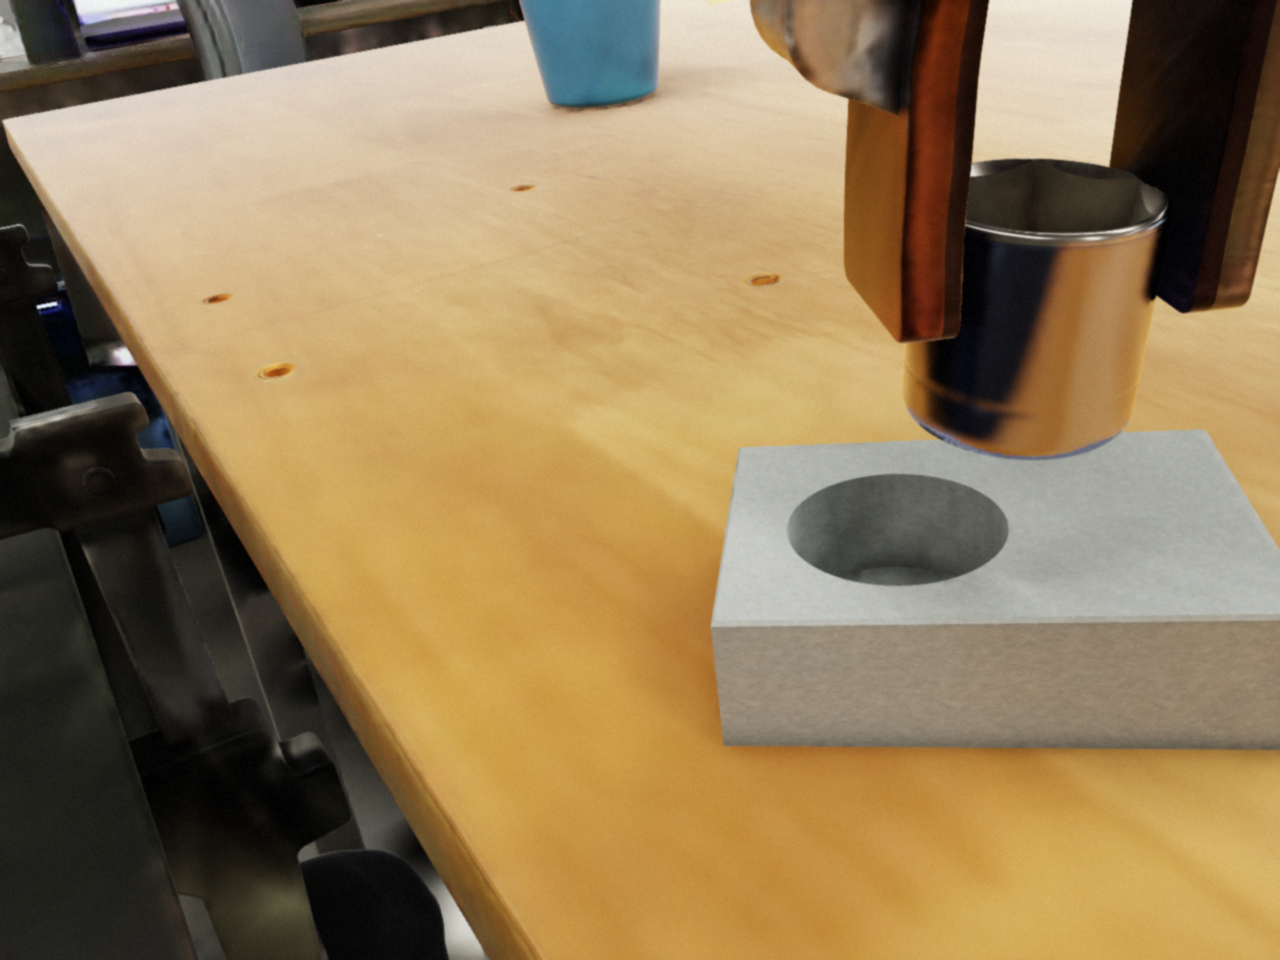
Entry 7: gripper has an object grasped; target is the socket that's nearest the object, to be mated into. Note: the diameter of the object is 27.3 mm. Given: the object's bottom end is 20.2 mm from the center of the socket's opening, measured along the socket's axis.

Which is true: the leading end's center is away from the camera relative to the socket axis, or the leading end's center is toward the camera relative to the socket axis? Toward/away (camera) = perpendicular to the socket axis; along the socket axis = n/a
Toward

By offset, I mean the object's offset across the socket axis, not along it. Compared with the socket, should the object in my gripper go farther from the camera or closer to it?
It should go farther from the camera.

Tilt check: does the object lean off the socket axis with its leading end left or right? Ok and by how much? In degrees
Left, 5°

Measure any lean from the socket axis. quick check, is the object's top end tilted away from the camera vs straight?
no

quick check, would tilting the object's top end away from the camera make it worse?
no

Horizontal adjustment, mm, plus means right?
-14.7 mm

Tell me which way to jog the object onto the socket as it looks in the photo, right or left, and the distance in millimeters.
Left, 14.7 millimeters

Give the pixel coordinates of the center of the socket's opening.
[895, 525]

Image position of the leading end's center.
[1012, 411]

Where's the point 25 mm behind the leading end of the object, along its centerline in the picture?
[1039, 216]

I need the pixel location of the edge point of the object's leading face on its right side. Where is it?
[1126, 418]

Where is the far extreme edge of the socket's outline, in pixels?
[899, 473]

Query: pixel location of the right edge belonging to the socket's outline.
[1008, 527]

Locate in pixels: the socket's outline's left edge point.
[787, 523]

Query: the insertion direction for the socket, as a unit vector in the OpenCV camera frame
[0.12, 0.88, 0.47]

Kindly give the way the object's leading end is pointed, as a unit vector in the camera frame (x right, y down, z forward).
[0.05, 0.85, 0.53]

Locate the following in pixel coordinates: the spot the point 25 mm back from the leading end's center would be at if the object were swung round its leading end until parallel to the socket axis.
[1018, 212]

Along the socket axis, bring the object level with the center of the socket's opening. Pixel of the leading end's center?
[1007, 549]
